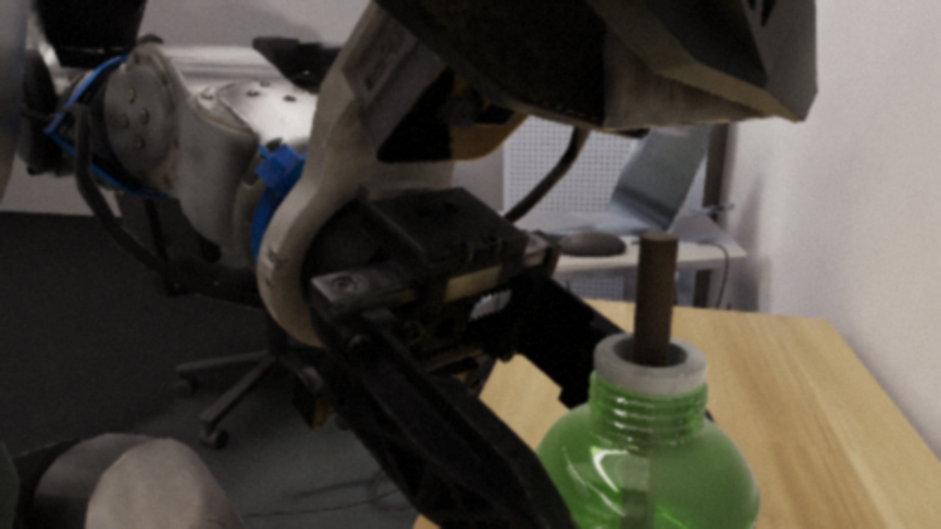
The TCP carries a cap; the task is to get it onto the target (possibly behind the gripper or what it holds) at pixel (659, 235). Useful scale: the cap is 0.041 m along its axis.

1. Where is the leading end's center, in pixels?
[687, 124]

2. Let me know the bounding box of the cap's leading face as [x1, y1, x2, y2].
[603, 117, 780, 130]

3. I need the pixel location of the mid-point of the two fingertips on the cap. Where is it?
[701, 130]

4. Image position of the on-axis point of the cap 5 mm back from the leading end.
[687, 94]

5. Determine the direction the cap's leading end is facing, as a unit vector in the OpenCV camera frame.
[0.07, 0.98, 0.18]

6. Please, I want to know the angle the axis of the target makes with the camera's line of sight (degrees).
76

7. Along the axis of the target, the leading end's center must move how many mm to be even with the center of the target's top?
20.4 mm

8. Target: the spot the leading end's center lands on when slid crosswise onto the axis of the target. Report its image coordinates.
[668, 123]

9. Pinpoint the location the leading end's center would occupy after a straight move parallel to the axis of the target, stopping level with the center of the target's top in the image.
[677, 240]

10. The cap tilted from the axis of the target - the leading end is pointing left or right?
Right

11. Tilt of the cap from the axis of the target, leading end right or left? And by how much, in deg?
5° right

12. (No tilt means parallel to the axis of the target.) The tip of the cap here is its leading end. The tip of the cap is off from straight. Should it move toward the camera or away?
away

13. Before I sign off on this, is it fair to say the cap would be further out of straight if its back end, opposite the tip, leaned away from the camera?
Yes
